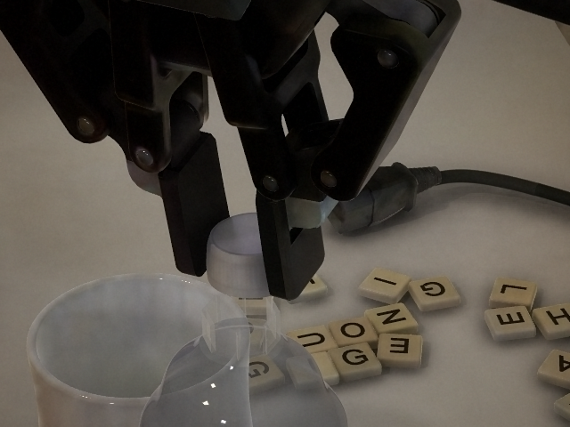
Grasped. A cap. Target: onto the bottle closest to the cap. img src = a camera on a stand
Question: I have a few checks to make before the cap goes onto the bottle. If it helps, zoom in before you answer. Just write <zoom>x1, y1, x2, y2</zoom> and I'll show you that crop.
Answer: <zoom>140, 160, 340, 360</zoom>
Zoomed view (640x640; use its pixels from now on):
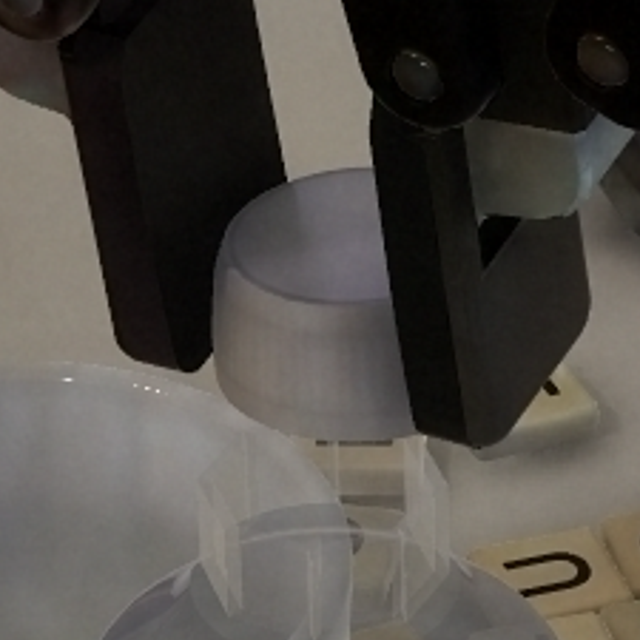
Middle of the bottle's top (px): (321, 481)
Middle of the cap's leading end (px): (369, 358)
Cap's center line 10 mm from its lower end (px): (361, 264)
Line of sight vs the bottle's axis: 55°
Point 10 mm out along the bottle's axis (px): (318, 390)
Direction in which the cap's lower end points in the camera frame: [0.06, 0.86, 0.50]
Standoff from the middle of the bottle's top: 9 mm
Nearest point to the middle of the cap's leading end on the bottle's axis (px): (318, 396)
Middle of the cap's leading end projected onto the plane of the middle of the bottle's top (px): (371, 443)

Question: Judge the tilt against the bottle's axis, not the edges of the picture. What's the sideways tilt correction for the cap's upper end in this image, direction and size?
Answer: Right, 3°

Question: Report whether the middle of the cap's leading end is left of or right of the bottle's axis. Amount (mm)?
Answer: 5 mm right

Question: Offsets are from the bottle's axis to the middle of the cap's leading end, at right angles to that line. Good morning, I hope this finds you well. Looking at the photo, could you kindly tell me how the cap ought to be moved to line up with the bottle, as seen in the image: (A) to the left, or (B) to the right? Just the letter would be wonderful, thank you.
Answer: A

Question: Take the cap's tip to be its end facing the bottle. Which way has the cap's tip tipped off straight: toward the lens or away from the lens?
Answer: Toward the lens, by 2°.

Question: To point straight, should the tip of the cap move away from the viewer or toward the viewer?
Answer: away

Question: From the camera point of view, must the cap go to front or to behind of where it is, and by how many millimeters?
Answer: To front, 6 mm

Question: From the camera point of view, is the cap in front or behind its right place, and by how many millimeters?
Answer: Behind, 6 mm
